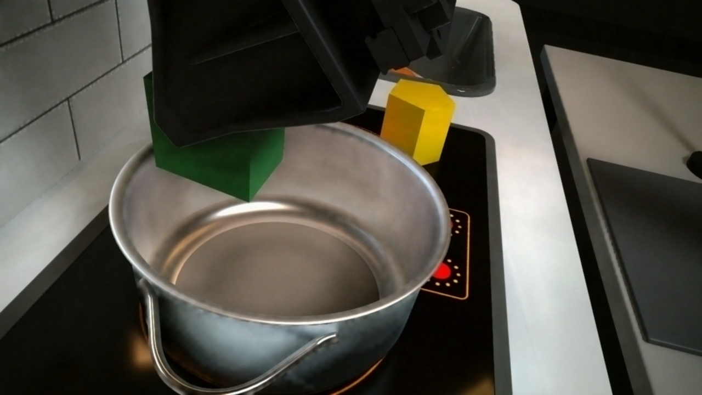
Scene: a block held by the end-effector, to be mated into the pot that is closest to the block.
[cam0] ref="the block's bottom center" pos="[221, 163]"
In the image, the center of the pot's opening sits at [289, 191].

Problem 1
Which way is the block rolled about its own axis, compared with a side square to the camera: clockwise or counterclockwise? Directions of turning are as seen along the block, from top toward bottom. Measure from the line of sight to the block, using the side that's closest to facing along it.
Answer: clockwise
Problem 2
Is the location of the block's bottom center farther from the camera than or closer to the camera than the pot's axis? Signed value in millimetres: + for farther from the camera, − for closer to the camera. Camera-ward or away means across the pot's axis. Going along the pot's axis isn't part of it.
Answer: 11.1
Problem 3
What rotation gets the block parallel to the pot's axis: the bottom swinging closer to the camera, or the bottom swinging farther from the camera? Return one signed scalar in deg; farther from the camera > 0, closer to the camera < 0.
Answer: -7
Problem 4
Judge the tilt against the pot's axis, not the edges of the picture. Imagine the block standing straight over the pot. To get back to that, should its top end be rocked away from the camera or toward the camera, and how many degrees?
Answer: Away from the camera, 7 degrees.
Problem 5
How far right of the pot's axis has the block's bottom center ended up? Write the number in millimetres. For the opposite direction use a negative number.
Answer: -25.4
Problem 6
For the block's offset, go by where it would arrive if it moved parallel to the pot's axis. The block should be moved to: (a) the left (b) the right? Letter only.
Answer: b
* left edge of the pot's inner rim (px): [122, 183]
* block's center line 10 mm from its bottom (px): [220, 142]
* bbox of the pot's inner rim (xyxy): [118, 114, 442, 314]
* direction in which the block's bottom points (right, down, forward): [-0.15, 0.70, 0.69]
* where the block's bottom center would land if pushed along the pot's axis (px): [221, 170]
